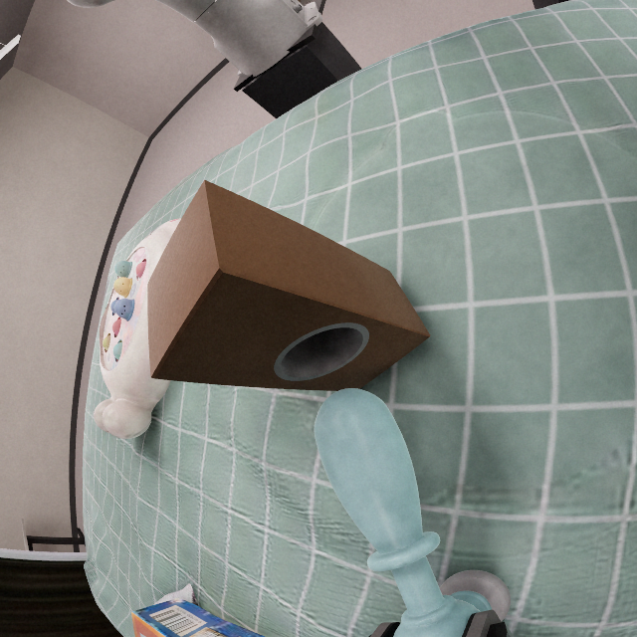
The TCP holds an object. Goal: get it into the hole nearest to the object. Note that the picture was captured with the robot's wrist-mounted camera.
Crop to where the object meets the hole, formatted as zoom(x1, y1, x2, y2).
zoom(230, 247, 620, 637)
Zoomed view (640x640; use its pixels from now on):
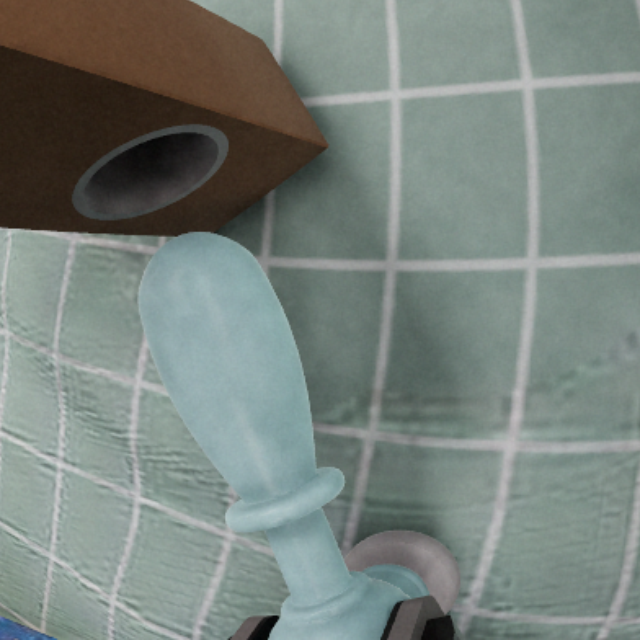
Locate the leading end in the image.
(179, 238)
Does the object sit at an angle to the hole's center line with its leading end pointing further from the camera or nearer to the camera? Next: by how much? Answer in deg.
1° nearer
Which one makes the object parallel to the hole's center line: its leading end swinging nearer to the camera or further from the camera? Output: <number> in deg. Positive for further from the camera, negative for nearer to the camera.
+1
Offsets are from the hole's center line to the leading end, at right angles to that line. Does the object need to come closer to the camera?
Yes.
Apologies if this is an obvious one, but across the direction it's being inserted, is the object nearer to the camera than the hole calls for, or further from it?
further
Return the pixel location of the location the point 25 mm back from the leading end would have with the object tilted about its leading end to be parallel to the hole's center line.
(218, 333)
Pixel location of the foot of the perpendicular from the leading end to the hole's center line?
(169, 218)
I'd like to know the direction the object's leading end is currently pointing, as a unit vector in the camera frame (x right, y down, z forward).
[-0.32, -0.78, 0.53]
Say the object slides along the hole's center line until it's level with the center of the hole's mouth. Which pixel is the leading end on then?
(163, 200)
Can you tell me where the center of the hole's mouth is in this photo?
(152, 177)
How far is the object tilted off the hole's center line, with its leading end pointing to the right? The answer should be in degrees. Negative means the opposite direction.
+1
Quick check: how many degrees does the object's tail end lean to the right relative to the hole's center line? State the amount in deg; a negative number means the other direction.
-1
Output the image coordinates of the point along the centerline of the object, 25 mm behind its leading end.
(217, 334)
